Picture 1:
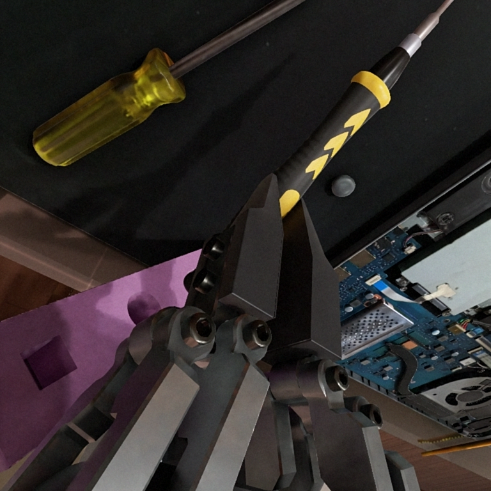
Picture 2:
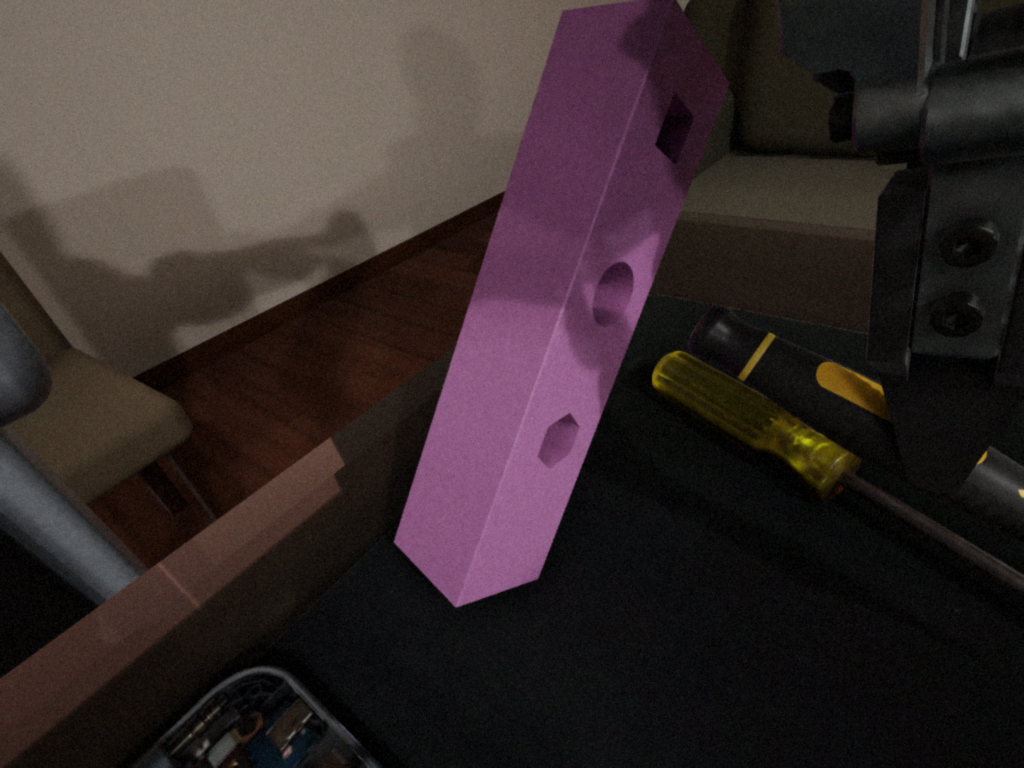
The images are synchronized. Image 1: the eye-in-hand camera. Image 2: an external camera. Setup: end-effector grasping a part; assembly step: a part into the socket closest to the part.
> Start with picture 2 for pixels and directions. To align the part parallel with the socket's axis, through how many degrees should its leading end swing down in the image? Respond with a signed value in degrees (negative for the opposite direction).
12

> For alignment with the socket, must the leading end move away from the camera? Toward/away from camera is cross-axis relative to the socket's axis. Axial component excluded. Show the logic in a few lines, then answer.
Picture 2: leading end at [698, 325], socket at [613, 295]
Picture 1: leading end at [193, 291], socket at [145, 310]
Let g be the gap along the axis, d the offset away from picture 2's camera, and s the offset downward in picture 2
s ≈ 0.7 mm
In picture 2 it looks 20.8 mm out along the axis: 0.84 g + 0.54 d = 20.8
In picture 1 it looks 3.9 mm across the axis (down is positive): -1.0 d + 0.02 s = 3.9
Solving: g = 27.3 mm, d = -3.9 mm
Answer: Yes

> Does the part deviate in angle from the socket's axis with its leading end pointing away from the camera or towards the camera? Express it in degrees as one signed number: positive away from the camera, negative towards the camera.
-16

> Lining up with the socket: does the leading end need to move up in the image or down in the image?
Up
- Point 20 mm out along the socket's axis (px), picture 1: [175, 291]
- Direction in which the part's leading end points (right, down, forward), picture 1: [-0.65, 0.73, 0.23]
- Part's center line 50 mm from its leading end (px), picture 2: [924, 451]
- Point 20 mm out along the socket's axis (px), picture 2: [679, 315]
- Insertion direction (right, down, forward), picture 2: [-0.68, -0.37, 0.63]
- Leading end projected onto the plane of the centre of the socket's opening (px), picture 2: [605, 295]
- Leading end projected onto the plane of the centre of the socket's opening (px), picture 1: [151, 317]
